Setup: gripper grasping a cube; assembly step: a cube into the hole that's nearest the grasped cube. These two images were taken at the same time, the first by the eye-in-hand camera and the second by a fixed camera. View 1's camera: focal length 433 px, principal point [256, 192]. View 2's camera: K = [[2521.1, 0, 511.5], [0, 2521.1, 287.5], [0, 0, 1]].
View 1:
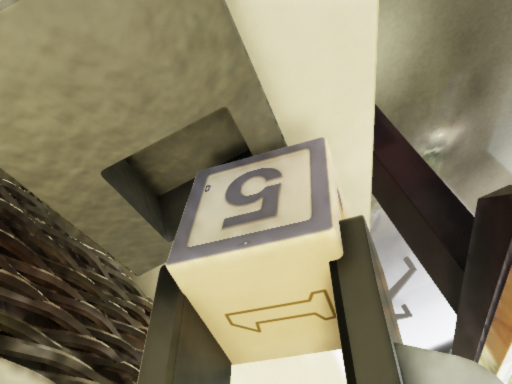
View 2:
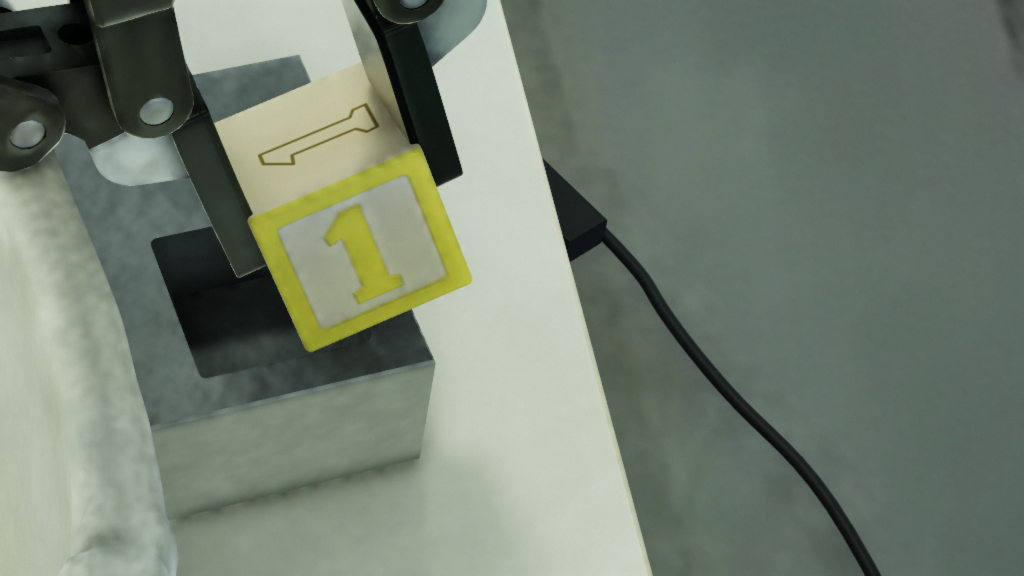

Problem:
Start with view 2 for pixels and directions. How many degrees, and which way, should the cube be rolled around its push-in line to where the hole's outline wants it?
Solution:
2° counterclockwise.

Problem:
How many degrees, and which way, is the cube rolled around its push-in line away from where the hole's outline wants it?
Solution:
2° clockwise.

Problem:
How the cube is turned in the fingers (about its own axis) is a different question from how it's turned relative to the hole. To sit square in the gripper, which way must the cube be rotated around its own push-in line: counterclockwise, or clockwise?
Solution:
It must be rotated counterclockwise, by 2 degrees.

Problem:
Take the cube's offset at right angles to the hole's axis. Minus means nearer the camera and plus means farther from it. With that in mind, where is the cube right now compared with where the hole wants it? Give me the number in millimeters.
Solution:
-2 mm

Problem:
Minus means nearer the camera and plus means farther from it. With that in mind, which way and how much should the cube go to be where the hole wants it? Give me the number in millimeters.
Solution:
+2 mm

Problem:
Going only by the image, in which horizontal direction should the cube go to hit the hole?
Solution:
Leftward

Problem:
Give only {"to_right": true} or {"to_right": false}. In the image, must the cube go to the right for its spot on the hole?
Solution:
{"to_right": false}

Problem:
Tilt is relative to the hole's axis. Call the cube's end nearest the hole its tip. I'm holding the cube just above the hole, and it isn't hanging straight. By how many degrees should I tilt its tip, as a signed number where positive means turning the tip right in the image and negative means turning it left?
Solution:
-23°

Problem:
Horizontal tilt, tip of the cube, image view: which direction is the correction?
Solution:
Left

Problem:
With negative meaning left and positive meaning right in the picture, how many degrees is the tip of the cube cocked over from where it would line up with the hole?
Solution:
23°

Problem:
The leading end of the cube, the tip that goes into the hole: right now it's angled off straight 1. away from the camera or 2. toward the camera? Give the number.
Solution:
2

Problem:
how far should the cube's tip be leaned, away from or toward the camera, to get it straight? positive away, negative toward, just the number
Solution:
+11°

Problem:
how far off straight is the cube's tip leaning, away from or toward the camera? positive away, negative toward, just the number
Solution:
-11°
